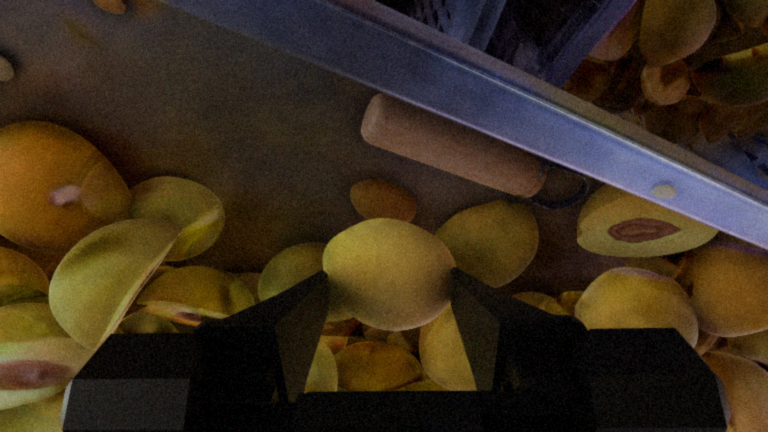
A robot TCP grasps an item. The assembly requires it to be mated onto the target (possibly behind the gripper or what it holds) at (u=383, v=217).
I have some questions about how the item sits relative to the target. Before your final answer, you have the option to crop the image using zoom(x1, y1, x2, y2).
zoom(280, 170, 490, 380)
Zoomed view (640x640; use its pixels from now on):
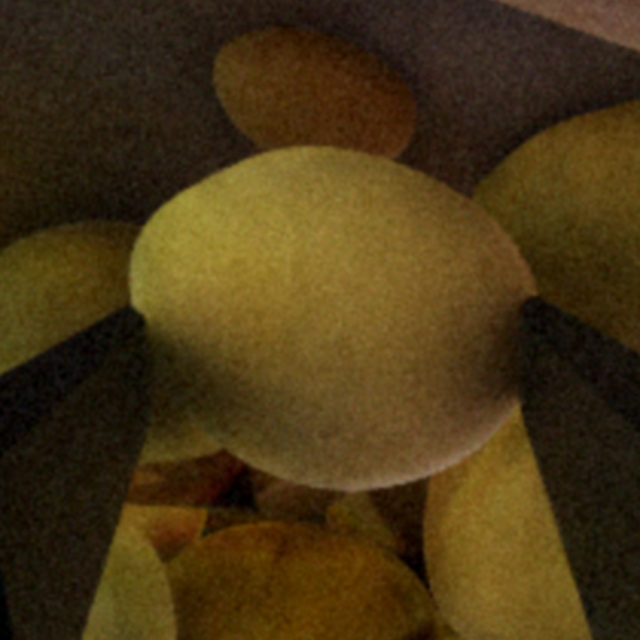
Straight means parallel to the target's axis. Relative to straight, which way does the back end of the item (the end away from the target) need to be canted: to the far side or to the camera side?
Far side
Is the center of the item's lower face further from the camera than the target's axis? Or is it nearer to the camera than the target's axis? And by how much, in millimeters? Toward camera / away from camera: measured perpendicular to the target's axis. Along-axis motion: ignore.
Further, 5.5 mm
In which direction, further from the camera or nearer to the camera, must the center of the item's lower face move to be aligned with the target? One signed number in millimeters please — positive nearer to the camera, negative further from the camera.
+5.5
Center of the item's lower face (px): (336, 305)
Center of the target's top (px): (315, 144)
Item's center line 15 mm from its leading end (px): (338, 369)
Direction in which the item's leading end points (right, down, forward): [-0.01, -0.57, 0.82]
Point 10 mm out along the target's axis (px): (317, 184)
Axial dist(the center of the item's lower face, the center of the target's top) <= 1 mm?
No
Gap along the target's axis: 32.4 mm
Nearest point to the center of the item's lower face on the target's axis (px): (320, 285)
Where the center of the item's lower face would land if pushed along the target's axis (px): (330, 164)
